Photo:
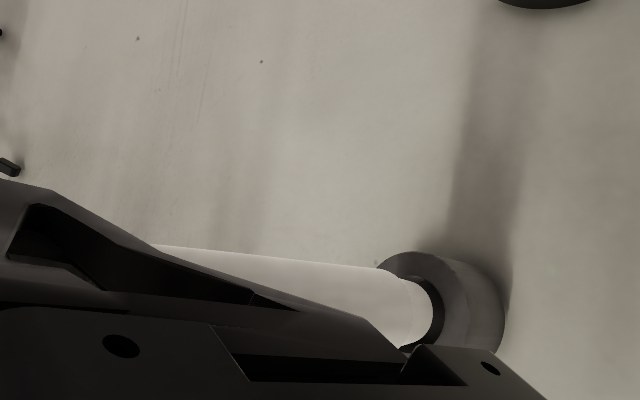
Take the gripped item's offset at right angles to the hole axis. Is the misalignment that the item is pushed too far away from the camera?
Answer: No
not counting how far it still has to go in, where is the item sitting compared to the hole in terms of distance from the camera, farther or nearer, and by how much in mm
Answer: nearer, 5.8 mm
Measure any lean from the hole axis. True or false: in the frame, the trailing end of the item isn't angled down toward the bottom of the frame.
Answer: False
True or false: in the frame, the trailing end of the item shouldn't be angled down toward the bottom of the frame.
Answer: True
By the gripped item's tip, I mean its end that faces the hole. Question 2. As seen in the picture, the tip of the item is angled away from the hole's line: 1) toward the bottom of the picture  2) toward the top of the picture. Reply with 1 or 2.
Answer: 2
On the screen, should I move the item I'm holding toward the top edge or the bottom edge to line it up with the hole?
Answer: bottom
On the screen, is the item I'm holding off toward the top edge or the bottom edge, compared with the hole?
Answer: top
